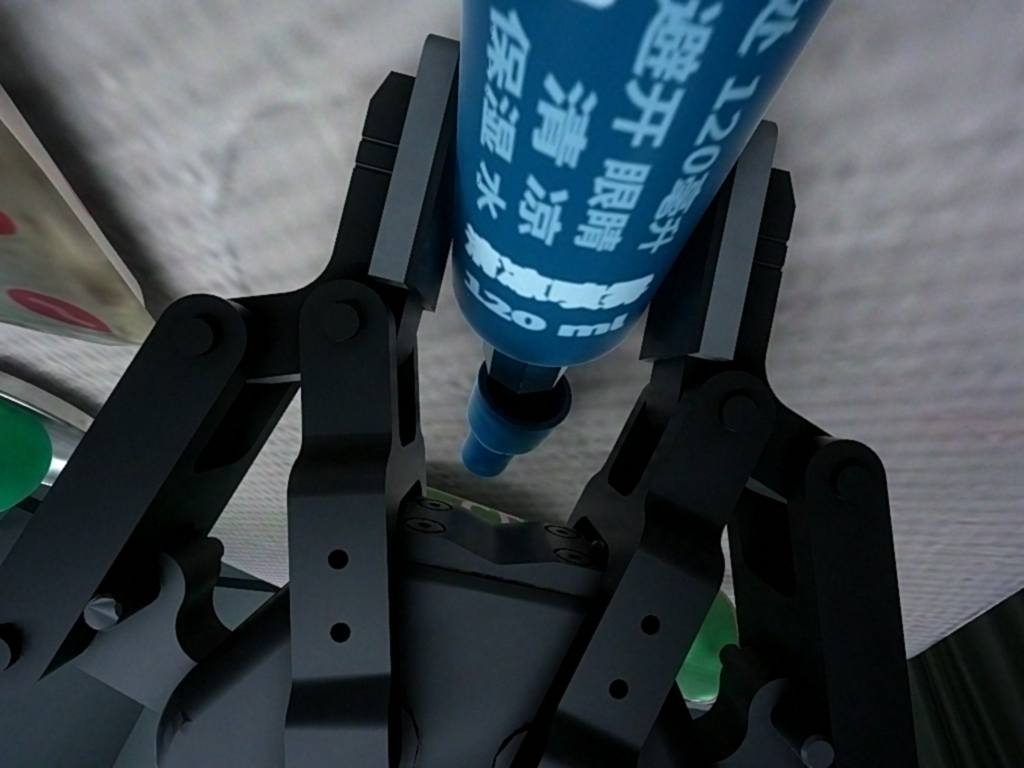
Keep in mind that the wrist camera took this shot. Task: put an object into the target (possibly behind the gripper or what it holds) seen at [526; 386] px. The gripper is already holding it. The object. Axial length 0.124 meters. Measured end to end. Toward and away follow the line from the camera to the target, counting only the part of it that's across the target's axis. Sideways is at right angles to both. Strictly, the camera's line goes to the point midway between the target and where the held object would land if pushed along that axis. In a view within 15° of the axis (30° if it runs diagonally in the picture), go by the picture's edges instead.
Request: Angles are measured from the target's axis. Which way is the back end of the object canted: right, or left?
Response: It's canted left.

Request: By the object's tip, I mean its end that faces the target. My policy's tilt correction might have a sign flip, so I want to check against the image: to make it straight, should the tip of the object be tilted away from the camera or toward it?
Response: The tip should be tilted toward the camera.

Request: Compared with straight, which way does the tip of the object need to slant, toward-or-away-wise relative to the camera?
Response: Toward the camera

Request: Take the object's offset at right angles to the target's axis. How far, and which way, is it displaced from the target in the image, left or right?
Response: 4.2 mm left

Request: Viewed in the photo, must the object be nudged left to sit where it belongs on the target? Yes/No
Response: No

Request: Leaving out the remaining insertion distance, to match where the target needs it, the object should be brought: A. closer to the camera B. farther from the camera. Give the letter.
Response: B

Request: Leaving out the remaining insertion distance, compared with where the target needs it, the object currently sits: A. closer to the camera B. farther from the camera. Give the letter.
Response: A
